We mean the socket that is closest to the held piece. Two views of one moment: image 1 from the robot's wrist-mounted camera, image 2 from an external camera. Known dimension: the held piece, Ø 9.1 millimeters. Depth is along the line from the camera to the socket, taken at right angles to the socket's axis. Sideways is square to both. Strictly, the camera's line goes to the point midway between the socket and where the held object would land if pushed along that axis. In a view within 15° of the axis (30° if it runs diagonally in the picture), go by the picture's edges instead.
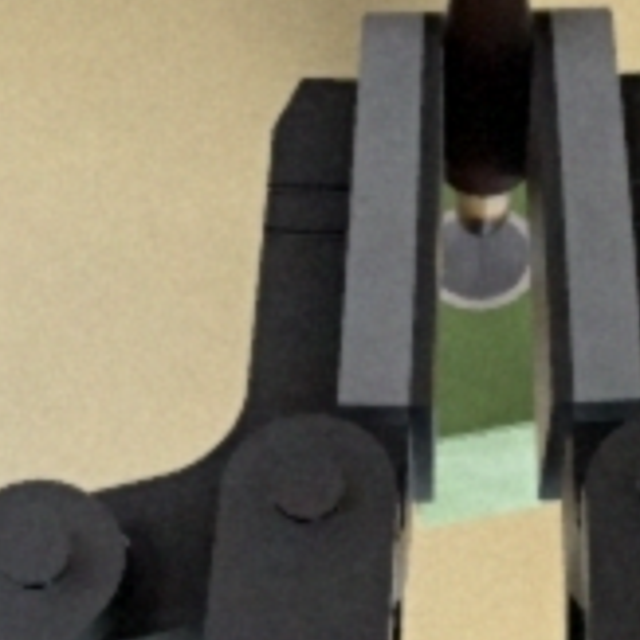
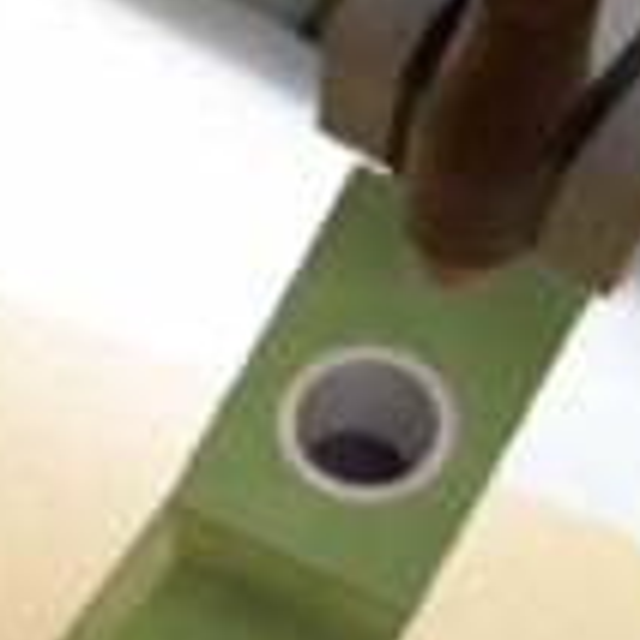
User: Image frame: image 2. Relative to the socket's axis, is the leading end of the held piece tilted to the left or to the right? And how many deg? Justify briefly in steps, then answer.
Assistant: Leading end at (458, 259)
30 mm back along its center line: (510, 91)
If it were straight, that would be at (516, 86)
The difference has a component of 4.6 px to the left
At about 19.7 px/mm, that's 4.6 / 19.7 = 0.2 mm
Its rear end leans asin(0.2 / 30) = 0° that way
Answer: 0°
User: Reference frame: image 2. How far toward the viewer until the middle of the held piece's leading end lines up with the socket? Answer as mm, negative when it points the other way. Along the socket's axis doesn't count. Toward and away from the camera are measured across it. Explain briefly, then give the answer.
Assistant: Image 2: leading end at (458, 259), socket at (365, 422)
Image 1: leading end at (482, 215), socket at (479, 255)
Let g be the gap along the axis, d the offset away from image 2's camera, and s the offset to the right in image 2
s ≈ 3.1 mm
In image 2 it looks 12.9 mm out along the axis: 0.25 g + 0.97 d - 0.04 s = 12.9
In image 1 it looks 4.1 mm out along the axis: 0.46 g - 0.81 d - 0.37 s = 4.1
Solving: g = 24.1 mm, d = 7.2 mm
Answer: +7.2
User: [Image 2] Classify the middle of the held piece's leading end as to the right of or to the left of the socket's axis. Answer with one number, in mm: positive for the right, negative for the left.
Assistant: +3.1
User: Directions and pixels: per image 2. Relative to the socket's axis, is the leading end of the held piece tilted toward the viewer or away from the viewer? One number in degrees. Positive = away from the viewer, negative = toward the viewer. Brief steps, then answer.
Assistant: Leading end at (458, 259)
30 mm back along its center line: (510, 91)
If it were straight, that would be at (516, 86)
The difference has a component of 6.1 px toward the viewer
At about 16.8 px/mm, that's 6.1 / 16.8 = 0.4 mm
Its rear end leans asin(0.4 / 30) = 1° that way, so its leading end points away from the viewer
Answer: +1
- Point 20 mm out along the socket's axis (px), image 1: (481, 168)
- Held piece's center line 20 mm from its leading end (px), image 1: (485, 105)
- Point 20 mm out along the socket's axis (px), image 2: (381, 358)
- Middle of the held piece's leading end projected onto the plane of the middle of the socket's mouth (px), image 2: (427, 352)
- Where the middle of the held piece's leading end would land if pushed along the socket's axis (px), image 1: (478, 317)
